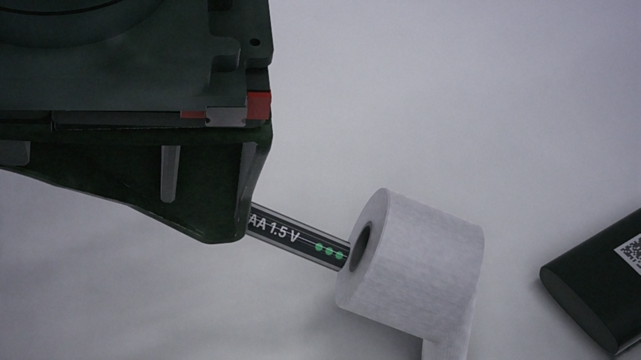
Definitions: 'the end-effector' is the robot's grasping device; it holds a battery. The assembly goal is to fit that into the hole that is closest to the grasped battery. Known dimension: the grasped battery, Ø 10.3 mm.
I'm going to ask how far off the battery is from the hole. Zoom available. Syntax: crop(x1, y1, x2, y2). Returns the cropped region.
crop(220, 160, 400, 340)
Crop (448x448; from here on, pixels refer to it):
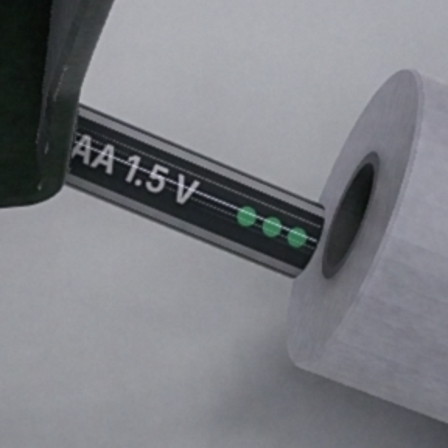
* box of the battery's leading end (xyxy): [292, 205, 328, 281]
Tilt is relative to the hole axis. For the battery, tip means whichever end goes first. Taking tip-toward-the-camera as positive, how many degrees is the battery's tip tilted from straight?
-3 degrees
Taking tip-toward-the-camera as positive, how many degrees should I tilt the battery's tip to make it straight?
3 degrees
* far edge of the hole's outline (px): (338, 210)
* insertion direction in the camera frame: [0.91, 0.36, 0.18]
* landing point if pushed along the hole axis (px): (331, 251)
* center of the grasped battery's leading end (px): (310, 243)
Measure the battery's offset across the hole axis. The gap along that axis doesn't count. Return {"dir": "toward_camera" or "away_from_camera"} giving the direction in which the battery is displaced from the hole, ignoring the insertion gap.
{"dir": "away_from_camera"}
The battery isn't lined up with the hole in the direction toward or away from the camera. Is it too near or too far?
Too far
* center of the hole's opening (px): (350, 215)
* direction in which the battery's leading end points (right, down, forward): [0.90, 0.39, 0.22]
